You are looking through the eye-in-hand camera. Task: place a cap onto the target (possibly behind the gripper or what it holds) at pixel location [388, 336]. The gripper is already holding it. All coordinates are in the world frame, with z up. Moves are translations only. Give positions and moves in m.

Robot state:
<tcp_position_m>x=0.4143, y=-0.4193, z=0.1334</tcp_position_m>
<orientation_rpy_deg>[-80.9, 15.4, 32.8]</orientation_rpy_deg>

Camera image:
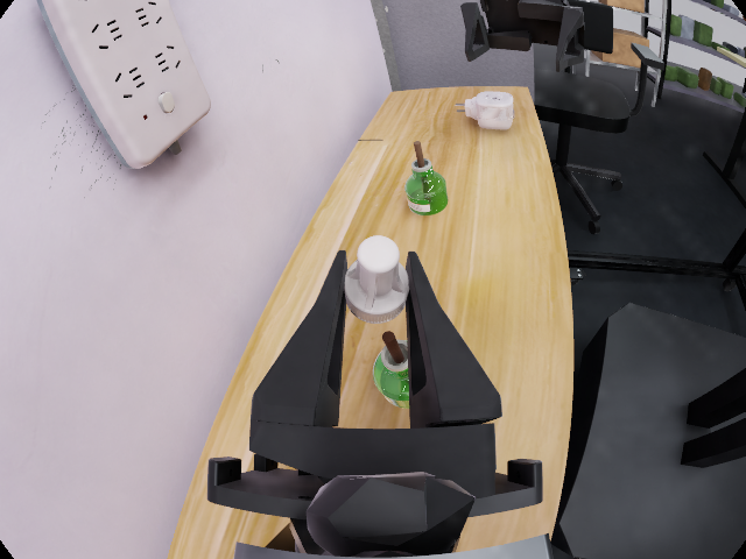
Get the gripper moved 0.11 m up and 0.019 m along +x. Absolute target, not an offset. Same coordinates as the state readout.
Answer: x=0.4333, y=-0.4193, z=0.2434
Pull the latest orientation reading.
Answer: [-80.9, 15.4, 32.8]
